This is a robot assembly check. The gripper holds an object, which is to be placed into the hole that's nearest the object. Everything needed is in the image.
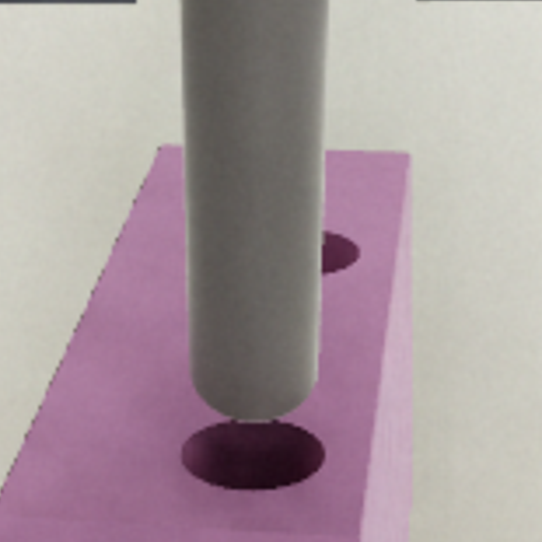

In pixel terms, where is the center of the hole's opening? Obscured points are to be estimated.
[252, 453]
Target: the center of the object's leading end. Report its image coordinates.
[253, 380]
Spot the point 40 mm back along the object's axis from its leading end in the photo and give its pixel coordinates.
[254, 28]
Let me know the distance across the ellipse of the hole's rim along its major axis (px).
146 px
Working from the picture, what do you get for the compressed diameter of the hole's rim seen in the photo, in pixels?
72 px
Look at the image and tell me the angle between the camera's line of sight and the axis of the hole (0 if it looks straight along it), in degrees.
61 degrees
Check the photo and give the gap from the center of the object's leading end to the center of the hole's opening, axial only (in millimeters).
6.6 mm
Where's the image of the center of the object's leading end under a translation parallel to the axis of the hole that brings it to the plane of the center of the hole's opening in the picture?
[254, 449]
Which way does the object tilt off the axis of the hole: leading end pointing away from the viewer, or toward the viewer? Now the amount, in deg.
Away, 24 degrees
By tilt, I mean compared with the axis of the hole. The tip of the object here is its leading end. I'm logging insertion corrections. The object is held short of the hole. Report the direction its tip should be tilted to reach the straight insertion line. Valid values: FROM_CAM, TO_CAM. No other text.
TO_CAM
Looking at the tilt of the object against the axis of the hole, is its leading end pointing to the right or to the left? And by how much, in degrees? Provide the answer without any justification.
Left, 1 degree
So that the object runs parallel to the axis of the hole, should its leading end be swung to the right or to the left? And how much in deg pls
Right, 1 degree
